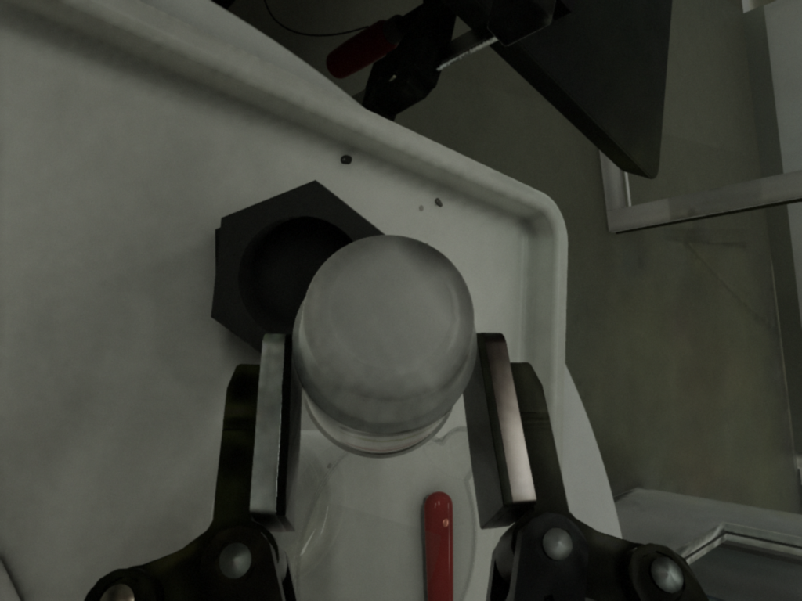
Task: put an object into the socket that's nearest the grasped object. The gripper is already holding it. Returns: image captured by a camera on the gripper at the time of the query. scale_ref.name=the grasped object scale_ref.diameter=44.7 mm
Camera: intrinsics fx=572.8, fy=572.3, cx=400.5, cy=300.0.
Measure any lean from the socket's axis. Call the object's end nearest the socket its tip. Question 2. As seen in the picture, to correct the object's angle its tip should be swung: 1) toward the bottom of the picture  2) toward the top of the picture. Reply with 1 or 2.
2
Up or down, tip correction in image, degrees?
Up 25°
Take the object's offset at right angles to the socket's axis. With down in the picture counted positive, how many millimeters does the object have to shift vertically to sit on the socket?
-24.0 mm
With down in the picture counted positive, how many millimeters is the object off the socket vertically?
24.0 mm
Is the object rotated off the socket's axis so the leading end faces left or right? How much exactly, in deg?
left, 1°
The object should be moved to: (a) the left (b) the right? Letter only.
a
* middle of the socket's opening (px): (302, 280)
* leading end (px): (379, 378)
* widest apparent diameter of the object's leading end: 155 px
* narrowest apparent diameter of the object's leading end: 153 px
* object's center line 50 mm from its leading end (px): (385, 336)
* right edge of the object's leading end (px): (456, 377)
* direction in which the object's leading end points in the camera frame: [-0.06, 0.30, 0.95]
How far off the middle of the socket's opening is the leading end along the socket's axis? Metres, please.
Hard to tell when looking along the axis: probably 0.0320 to 0.0540 m. A look from the side would help.
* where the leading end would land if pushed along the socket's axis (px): (378, 345)
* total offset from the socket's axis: 0.0361 m
